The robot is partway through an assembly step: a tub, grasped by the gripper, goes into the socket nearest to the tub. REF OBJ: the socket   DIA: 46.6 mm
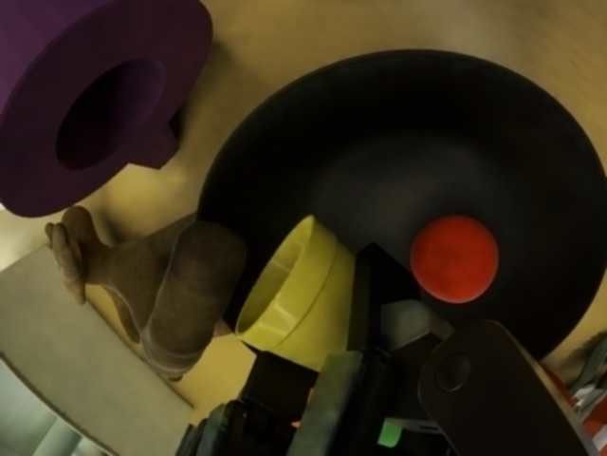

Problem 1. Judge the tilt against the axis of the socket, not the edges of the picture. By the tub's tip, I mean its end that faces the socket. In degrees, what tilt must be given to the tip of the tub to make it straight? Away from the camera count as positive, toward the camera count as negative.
-5°
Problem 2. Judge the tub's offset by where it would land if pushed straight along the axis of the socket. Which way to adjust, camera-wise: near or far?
Far.
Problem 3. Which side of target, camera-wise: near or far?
Near.
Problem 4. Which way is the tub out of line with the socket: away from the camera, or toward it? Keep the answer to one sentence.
It is out of line toward the camera.
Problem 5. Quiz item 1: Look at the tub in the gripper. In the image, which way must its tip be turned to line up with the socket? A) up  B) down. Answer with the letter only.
A
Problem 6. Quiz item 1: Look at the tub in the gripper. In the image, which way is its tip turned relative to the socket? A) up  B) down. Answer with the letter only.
B
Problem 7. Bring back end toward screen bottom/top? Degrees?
Toward screen bottom, 10°
